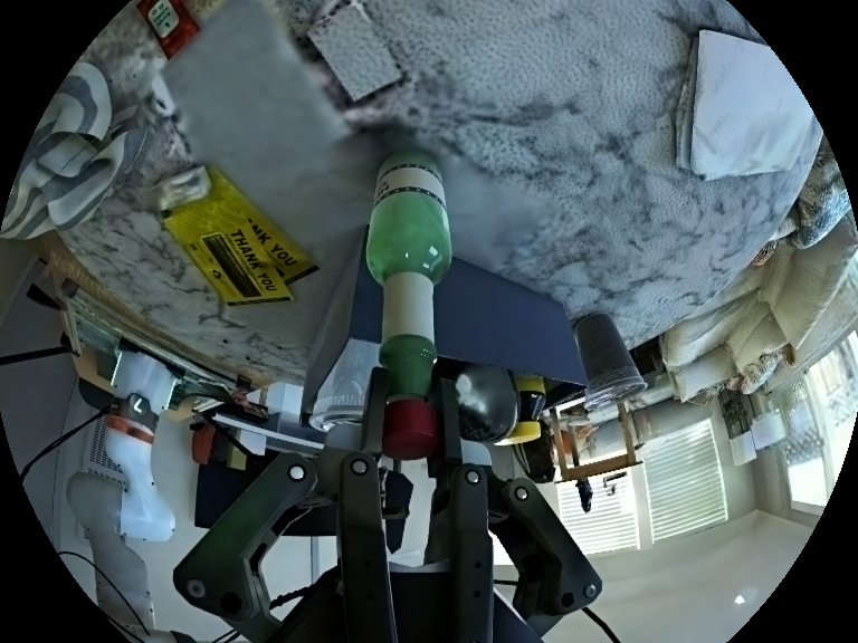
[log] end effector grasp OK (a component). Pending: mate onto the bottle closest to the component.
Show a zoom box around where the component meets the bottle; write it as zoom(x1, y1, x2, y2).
zoom(330, 350, 450, 470)
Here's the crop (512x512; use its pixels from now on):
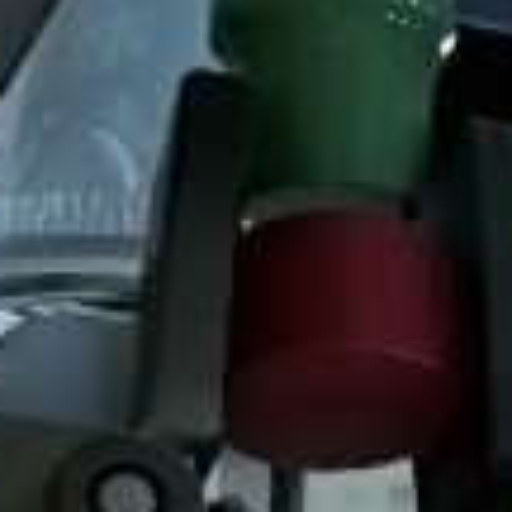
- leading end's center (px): [330, 282]
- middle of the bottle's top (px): [332, 213]
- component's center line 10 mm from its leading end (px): [331, 372]
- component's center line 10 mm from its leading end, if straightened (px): [332, 385]
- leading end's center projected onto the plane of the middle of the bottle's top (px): [329, 214]
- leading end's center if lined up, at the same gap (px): [333, 281]

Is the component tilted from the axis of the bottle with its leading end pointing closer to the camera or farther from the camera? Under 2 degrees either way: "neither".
farther

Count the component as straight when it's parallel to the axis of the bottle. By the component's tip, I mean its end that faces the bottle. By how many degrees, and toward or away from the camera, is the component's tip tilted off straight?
20 degrees, away from the camera.

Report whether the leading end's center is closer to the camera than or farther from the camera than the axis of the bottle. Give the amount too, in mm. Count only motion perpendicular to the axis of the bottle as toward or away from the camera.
farther, 0.3 mm

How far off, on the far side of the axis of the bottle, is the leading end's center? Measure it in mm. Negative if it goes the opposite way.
+0.3
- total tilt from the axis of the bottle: 20 degrees
